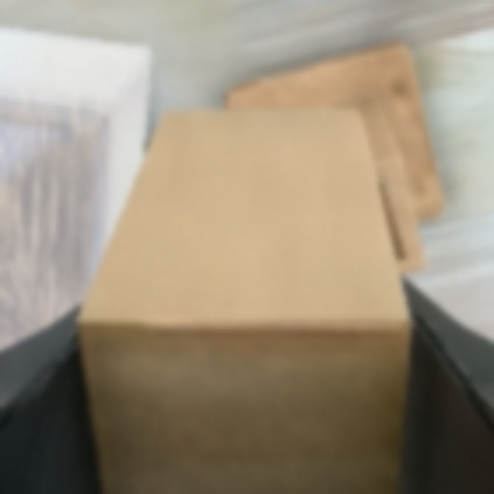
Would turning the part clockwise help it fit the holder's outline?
No.

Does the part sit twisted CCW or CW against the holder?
It sits twisted 15.0° CW.

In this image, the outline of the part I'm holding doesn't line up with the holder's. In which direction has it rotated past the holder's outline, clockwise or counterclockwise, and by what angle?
Clockwise, 15.0°.

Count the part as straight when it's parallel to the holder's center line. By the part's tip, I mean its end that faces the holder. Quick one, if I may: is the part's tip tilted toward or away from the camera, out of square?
Toward

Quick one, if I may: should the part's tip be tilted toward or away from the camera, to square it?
Away

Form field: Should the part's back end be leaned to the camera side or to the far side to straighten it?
The back end should be leaned 3.3° to the camera side.

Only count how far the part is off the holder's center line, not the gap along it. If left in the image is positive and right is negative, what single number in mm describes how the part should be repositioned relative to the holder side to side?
-19.4 mm

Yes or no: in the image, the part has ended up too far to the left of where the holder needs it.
Yes

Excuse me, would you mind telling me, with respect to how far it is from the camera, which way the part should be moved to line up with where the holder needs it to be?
Farther from the camera

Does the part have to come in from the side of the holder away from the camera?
No
